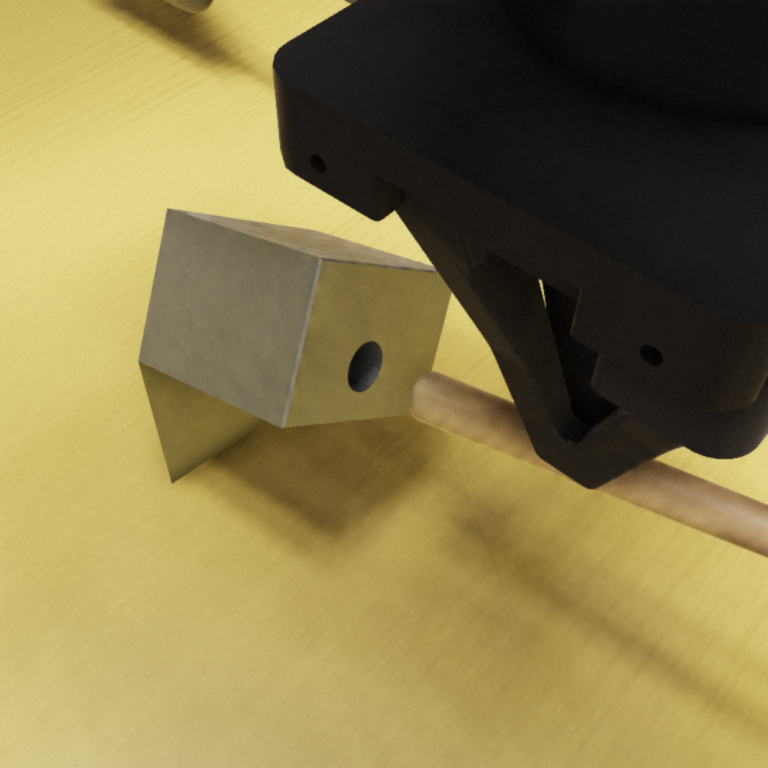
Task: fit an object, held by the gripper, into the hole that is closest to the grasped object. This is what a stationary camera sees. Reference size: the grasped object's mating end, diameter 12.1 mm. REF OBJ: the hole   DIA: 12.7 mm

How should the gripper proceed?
Move the object 0.9 mm toward the top of the picture and 4.8 mm to the near side. Then slide it straight in.
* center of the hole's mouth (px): (365,366)
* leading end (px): (421,393)
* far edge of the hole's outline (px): (379,372)
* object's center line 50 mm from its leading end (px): (613,471)
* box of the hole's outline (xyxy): [347, 341, 382, 392]
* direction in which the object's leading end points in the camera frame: [-0.77, -0.32, 0.56]
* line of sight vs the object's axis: 58°
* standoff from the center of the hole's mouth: 14.1 mm
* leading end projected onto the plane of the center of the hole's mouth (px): (374,374)
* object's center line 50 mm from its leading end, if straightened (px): (615,470)
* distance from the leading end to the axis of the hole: 4.9 mm
